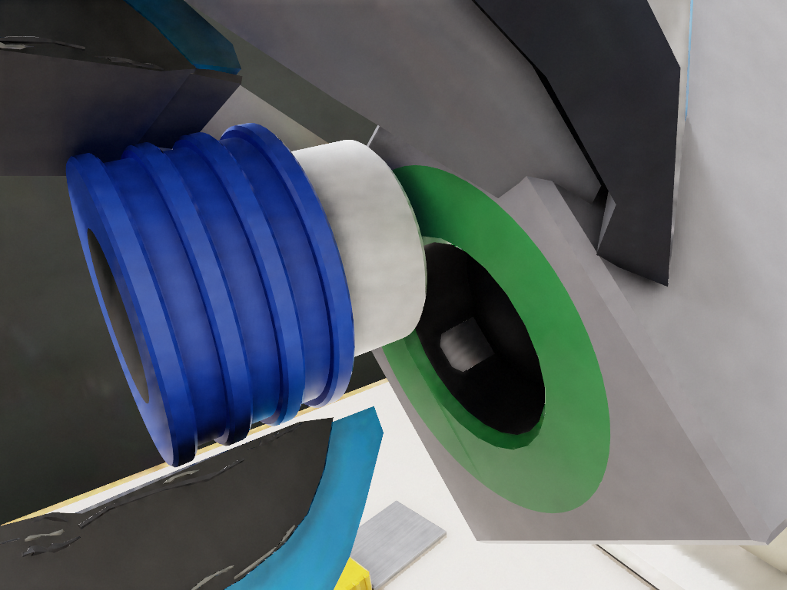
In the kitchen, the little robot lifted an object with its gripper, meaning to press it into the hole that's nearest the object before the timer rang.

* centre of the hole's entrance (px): (460, 343)
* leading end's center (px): (372, 241)
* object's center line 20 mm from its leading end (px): (253, 276)
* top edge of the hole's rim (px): (411, 244)
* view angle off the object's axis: 63°
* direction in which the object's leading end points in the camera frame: [0.84, -0.29, 0.46]
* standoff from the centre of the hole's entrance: 4.6 mm
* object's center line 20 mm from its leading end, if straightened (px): (258, 291)
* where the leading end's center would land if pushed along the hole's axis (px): (395, 230)
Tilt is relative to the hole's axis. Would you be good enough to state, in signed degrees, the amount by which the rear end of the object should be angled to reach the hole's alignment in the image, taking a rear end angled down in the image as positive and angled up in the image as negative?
+6°
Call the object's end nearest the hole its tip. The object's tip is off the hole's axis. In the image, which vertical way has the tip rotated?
Down
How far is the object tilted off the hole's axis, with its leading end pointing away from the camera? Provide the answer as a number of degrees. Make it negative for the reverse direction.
2
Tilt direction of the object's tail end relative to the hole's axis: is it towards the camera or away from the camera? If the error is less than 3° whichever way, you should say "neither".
neither
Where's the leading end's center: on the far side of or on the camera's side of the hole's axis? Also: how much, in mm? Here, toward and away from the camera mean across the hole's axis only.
2.6 mm to the far side
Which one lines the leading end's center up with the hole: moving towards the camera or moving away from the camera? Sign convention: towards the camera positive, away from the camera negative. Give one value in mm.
2.6
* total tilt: 6°
